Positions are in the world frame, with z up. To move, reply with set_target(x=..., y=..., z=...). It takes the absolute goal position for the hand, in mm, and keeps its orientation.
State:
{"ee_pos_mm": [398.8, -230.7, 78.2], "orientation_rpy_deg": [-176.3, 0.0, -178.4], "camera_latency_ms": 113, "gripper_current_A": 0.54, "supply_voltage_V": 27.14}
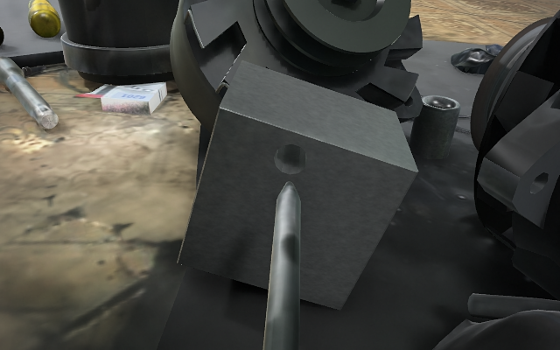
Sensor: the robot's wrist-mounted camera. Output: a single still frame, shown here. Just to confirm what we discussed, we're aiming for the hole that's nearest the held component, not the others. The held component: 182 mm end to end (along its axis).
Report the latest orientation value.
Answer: [-176.3, 0.0, -178.4]
